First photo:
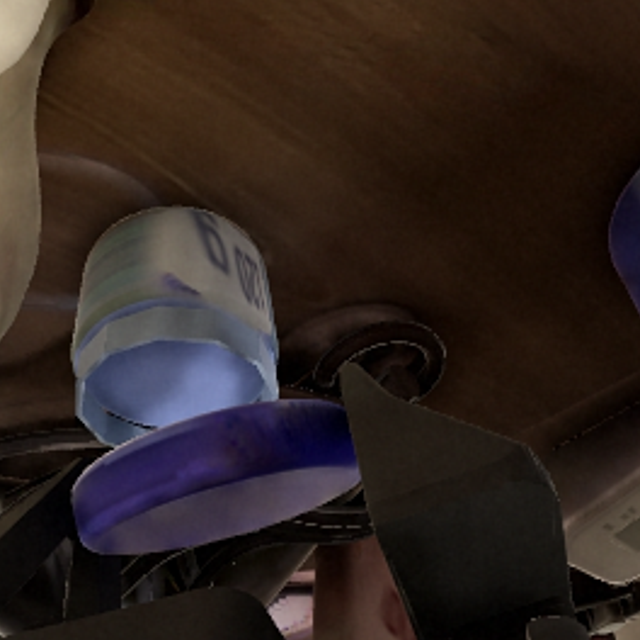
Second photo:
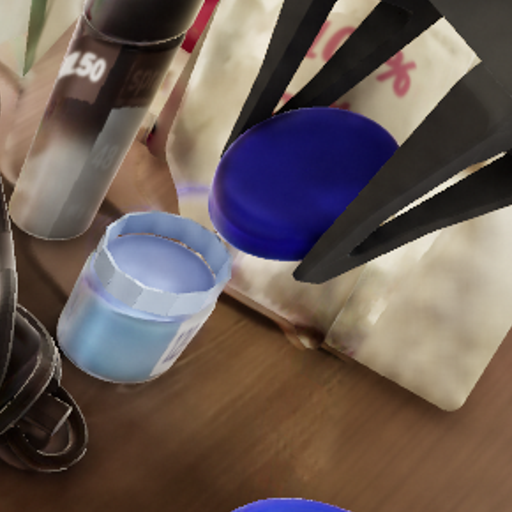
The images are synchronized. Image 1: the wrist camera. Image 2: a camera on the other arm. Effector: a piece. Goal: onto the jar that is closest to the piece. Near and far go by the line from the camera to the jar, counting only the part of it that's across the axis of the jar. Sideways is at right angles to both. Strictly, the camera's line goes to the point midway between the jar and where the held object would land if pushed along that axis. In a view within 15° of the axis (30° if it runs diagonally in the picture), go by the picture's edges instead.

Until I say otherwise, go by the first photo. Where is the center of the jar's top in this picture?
(175,405)

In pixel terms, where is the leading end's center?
(214,453)

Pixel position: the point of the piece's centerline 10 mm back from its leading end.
(226,500)

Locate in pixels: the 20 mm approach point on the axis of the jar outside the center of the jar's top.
(175,469)

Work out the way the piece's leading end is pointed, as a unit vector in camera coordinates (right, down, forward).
[-0.23, -0.92, 0.32]

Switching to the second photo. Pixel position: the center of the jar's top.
(167,251)

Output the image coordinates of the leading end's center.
(296,199)

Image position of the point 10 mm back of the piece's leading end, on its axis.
(305,177)

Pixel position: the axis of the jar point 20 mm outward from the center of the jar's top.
(194,208)

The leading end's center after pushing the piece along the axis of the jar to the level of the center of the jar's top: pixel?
(240,277)

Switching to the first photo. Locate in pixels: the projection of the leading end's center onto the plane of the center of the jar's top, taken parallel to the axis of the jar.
(209,328)

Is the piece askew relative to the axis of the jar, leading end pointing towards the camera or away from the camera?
Towards

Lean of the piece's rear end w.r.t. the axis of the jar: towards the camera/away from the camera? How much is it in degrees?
Away, 17.7 degrees

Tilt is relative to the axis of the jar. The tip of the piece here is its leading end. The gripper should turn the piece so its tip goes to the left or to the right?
So the tip goes to the right.

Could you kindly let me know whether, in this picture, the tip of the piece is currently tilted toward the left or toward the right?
The tip is tilted toward the left.

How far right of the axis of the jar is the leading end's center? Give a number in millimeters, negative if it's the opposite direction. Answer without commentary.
+9

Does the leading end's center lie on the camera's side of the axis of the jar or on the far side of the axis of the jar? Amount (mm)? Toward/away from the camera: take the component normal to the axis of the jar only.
Camera's side, 29 mm

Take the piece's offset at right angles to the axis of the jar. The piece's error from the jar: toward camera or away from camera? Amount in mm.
Toward camera, 29 mm.
